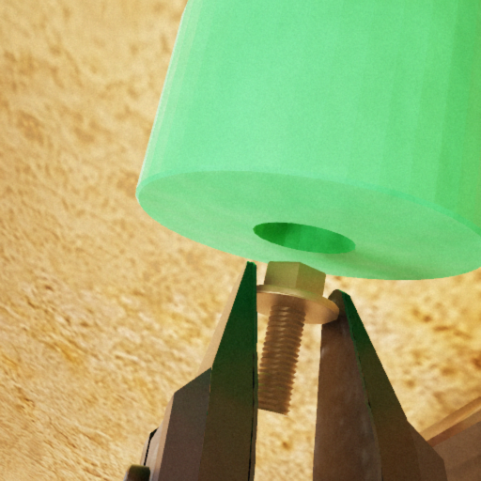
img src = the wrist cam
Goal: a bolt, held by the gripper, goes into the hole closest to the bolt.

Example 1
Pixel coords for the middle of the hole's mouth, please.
(303, 239)
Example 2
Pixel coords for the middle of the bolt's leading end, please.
(295, 271)
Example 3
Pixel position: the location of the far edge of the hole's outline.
(301, 250)
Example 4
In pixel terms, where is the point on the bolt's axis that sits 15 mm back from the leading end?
(281, 344)
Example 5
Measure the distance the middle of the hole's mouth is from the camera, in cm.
10.0 cm
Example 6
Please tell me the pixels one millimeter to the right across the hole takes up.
5.0
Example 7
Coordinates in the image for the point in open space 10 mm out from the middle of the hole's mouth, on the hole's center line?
(295, 287)
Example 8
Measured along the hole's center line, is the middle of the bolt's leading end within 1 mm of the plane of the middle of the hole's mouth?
No
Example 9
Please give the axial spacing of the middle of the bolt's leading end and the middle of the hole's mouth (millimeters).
6.6
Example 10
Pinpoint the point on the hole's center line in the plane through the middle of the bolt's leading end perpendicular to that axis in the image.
(298, 270)
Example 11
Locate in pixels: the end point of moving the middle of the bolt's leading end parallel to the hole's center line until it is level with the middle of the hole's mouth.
(300, 240)
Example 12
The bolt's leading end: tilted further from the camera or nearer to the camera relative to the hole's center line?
Further
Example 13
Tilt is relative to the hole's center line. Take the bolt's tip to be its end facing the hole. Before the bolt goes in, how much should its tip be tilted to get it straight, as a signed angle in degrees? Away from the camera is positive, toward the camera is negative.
-9°
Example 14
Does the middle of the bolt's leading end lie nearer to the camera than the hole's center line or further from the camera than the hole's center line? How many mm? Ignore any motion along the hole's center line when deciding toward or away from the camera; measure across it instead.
1.7 mm further
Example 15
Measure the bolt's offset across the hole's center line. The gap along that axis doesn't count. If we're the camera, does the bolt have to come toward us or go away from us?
toward us
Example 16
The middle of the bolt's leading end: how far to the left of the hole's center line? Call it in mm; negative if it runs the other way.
0.5
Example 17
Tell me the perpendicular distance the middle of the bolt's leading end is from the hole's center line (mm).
1.8
